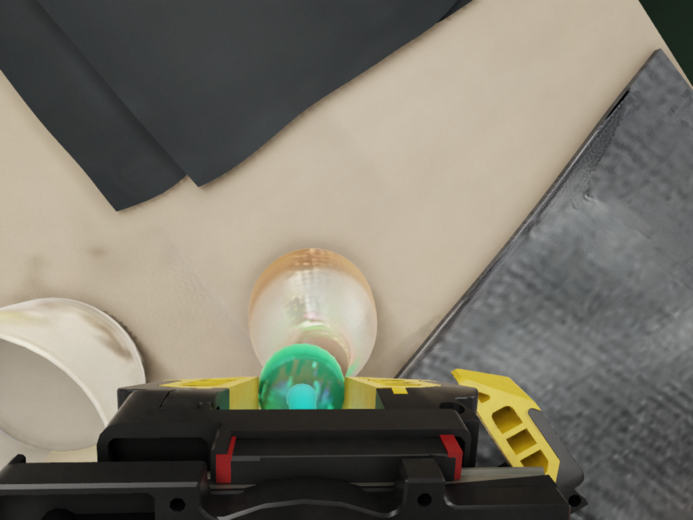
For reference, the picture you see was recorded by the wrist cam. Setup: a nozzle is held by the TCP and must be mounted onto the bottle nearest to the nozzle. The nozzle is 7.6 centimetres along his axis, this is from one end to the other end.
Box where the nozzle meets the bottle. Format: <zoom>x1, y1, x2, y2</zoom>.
<zoom>240, 300, 390, 450</zoom>
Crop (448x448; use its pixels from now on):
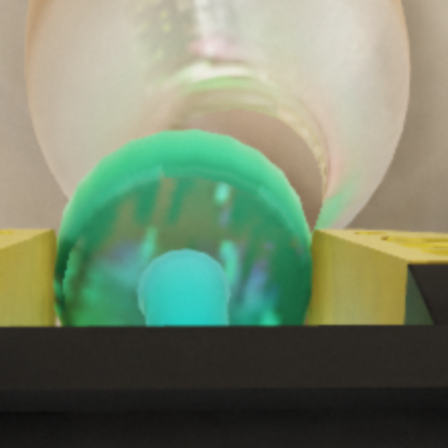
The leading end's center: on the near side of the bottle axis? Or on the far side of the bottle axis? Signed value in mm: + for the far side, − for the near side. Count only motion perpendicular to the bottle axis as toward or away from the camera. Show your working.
Leading end at (183, 246), bottle at (234, 194)
Gap along the axis ≈ 10.7 mm
Pushed straight on, it lands at (182, 212)
Its miss has a component of 11.8 px to the far side
Scale that way ≈ 6.98 px/mm
Offset = 11.8 / 6.98 = 1.7 mm
Answer: +1.7
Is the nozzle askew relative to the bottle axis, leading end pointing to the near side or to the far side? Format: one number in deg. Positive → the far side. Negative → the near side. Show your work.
Leading end at (183, 246)
10 mm back along its center line: (184, 281)
If it were straight, that would be at (185, 281)
The difference has a component of 0.3 px to the near side
At about 7.67 px/mm, that's 0.3 / 7.67 = 0.0 mm
Its tail end leans asin(0.0 / 10) = 0° that way
Answer: 0
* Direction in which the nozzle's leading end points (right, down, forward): [-0.09, -0.19, 0.98]
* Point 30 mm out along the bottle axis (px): (248, 296)
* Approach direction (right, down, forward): [-0.11, -0.19, 0.98]
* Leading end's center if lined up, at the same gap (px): (239, 227)
